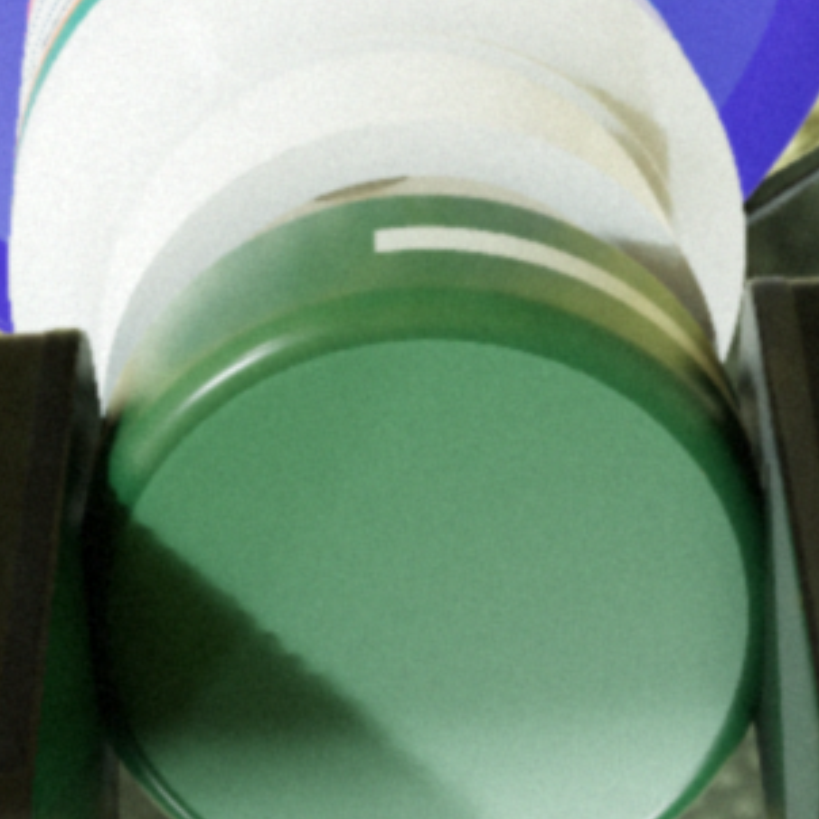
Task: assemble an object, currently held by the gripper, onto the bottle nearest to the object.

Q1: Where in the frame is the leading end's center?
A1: (422, 503)

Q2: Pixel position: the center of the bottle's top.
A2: (414, 418)

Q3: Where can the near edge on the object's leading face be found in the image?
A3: (351, 200)

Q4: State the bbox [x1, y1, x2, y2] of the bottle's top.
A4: [105, 123, 722, 682]

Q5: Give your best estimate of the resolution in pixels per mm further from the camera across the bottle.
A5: 14.9

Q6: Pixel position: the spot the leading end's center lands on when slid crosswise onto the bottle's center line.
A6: (428, 474)

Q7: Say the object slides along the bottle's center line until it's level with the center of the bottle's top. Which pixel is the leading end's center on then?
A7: (409, 446)

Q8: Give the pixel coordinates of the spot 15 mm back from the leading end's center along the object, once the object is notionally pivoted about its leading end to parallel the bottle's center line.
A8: (451, 630)

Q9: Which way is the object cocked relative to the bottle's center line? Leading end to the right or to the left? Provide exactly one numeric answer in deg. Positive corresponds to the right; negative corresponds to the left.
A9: 5

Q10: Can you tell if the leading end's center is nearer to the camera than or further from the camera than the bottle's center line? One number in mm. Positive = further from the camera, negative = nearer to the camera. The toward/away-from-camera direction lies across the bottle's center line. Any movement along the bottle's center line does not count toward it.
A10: 2
